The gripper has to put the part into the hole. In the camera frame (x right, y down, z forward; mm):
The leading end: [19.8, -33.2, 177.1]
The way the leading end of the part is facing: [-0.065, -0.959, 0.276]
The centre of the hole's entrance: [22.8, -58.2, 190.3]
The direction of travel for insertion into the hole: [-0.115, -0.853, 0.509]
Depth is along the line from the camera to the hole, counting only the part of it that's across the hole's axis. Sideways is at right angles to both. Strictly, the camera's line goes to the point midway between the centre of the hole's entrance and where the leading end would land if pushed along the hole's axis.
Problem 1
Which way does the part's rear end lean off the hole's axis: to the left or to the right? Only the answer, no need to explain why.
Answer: left

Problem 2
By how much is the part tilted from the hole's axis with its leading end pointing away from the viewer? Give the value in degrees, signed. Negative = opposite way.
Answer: -13.6

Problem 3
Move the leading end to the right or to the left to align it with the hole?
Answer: right
